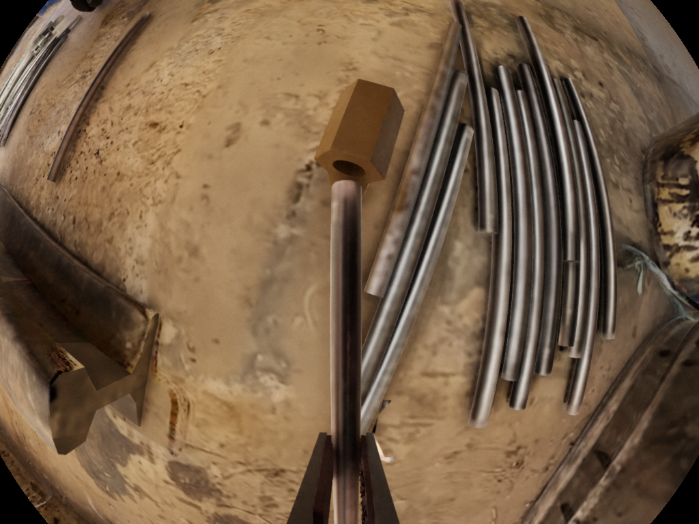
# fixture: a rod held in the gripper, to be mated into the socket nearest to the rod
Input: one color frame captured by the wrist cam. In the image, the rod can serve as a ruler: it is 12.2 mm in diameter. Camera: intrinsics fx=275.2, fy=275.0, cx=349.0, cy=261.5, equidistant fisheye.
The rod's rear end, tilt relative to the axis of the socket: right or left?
Right

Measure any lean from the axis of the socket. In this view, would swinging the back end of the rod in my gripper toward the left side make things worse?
No

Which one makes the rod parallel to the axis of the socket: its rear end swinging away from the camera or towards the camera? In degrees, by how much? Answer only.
Away, 2.8°

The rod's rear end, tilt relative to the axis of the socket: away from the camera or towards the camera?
Towards

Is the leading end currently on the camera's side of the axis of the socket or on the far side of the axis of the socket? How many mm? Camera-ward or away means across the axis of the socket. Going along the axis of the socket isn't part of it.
Far side, 9 mm

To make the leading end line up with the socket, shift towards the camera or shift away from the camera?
Towards
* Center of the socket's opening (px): (348, 168)
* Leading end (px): (346, 184)
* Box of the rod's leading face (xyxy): [331, 179, 361, 189]
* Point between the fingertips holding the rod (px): (346, 451)
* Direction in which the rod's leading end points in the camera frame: [0.00, -1.00, 0.09]
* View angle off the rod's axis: 68.7°
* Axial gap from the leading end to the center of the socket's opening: 3 mm
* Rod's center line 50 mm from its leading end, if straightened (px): (309, 301)
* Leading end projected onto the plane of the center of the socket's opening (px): (348, 177)
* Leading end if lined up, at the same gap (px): (346, 176)
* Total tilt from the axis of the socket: 16.8°
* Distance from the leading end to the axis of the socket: 9 mm
